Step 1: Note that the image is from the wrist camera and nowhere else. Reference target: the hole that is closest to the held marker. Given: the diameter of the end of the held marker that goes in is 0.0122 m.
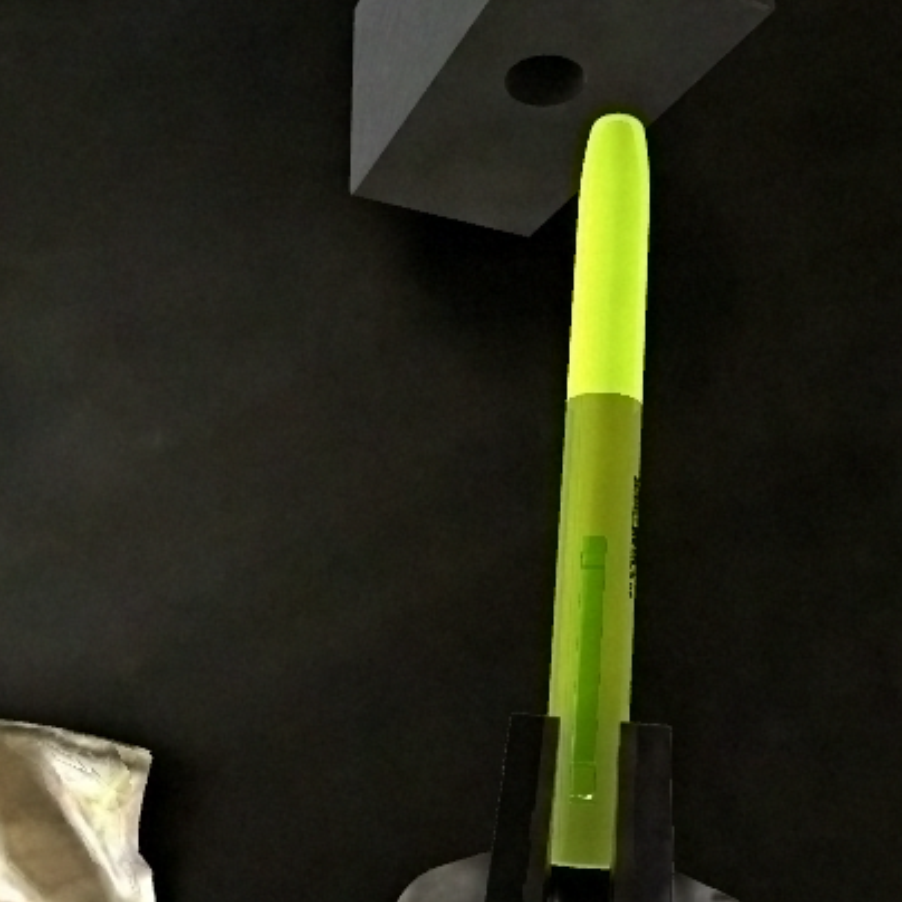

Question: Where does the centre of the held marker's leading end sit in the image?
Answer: (618, 125)
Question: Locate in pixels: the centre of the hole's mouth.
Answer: (545, 81)
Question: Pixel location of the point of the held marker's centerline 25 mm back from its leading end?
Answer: (611, 258)
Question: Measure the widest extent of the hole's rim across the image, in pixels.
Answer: 82
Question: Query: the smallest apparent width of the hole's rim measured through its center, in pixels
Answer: 51
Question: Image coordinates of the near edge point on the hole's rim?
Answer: (543, 55)
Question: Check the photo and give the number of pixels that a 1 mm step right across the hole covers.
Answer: 5.6
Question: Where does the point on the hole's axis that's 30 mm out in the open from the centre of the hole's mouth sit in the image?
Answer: (548, 235)
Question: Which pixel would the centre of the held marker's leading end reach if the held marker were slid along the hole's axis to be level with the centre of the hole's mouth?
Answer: (616, 74)
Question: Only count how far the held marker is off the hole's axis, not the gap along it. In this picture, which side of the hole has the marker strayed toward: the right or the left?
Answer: It has strayed toward the right.
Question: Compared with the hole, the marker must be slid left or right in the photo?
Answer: Left
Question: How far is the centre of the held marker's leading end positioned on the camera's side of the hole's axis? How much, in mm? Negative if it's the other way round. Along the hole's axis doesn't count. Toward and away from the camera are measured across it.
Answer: 0.7
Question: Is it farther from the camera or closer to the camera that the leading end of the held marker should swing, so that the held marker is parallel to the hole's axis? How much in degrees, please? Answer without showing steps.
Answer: 1° farther
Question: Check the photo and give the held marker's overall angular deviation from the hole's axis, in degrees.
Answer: 5
